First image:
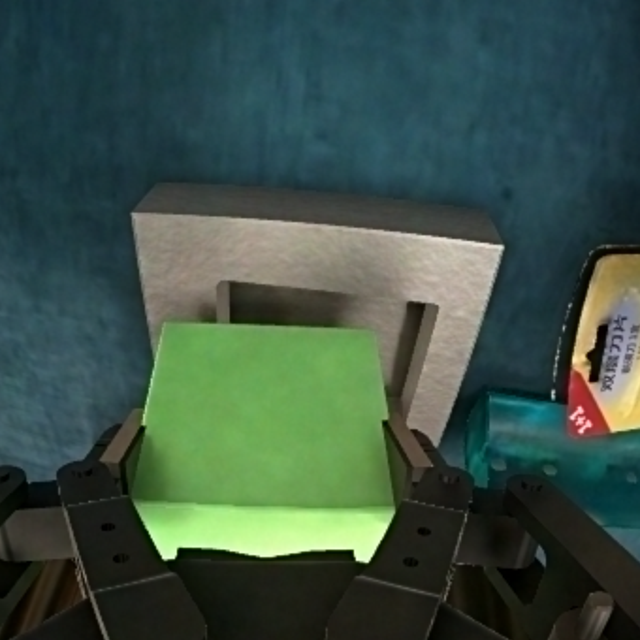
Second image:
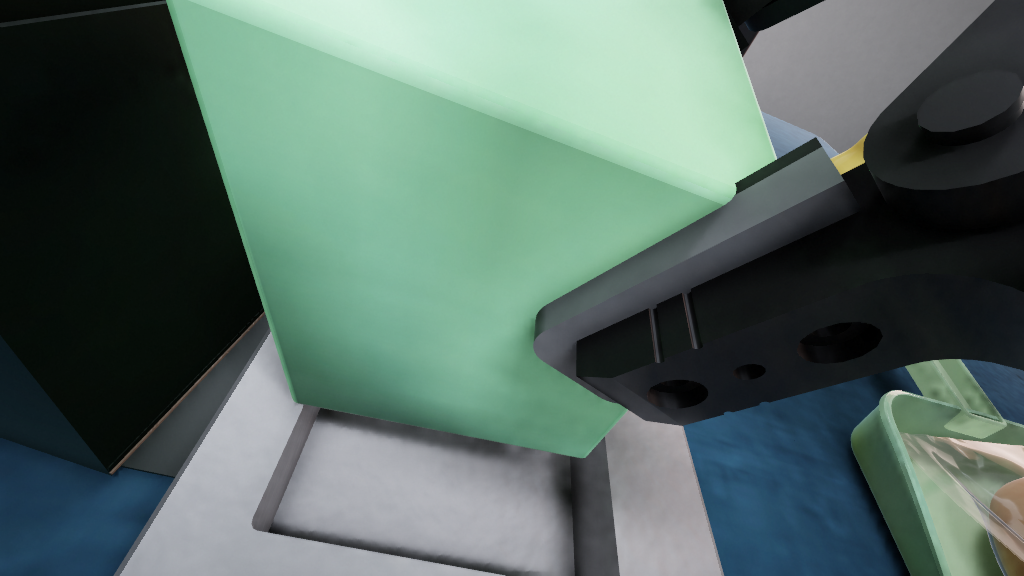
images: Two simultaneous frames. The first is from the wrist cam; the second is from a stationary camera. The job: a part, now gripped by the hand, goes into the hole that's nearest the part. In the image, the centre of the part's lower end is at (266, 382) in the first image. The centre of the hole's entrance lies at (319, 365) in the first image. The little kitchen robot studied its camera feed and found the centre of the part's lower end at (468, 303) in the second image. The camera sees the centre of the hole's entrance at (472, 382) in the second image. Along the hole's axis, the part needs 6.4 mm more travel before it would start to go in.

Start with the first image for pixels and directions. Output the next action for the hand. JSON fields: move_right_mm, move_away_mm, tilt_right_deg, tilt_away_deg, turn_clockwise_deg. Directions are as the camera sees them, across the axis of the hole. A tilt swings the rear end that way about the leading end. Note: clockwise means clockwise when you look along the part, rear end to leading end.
{"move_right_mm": 18.4, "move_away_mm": -6.6, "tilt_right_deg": -6, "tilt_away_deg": -5, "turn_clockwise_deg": -1}

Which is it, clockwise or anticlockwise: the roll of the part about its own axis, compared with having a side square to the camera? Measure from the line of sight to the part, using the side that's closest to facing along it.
anticlockwise
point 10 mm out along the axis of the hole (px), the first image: (317, 384)
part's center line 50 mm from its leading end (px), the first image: (258, 503)
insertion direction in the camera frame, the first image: [0.14, -0.62, 0.77]
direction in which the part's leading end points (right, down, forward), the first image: [0.04, -0.70, 0.71]
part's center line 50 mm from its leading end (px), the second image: (511, 120)
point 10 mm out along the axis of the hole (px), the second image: (485, 356)
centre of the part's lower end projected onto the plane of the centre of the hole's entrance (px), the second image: (461, 320)
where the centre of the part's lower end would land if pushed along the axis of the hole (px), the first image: (269, 370)

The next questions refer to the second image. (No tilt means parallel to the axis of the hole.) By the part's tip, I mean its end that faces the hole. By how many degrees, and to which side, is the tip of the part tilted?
5° to the right
